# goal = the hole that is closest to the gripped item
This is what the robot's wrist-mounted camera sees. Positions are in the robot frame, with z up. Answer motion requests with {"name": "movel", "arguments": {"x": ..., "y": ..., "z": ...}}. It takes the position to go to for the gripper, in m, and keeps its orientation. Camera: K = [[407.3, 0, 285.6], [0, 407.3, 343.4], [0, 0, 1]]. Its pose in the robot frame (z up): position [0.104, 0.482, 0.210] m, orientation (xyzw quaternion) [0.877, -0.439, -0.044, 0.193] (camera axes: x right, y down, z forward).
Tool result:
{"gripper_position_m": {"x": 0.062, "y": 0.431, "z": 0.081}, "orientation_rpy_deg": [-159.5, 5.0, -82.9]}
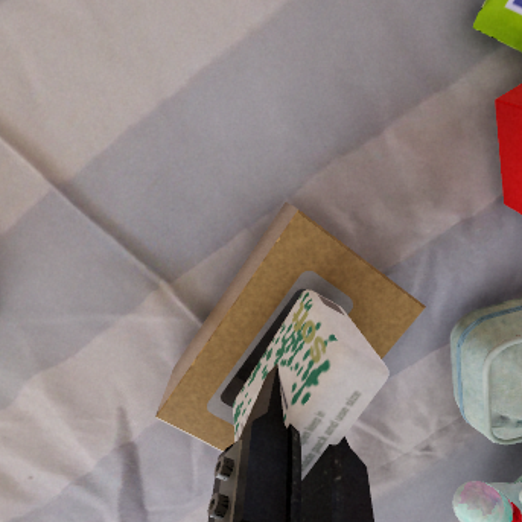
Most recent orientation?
[-159.5, 5.0, -82.9]
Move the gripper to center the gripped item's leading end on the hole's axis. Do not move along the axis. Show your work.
Now at {"x": 0.062, "y": 0.431, "z": 0.081}
Move by {"x": -0.004, "y": 0.000, "z": 0.000}
x: 0.062 - 0.004 = 0.058
y: 0.431 + 0.000 = 0.431
z: 0.081 + 0.000 = 0.081
Answer: {"name": "movel", "arguments": {"x": 0.058, "y": 0.431, "z": 0.081}}
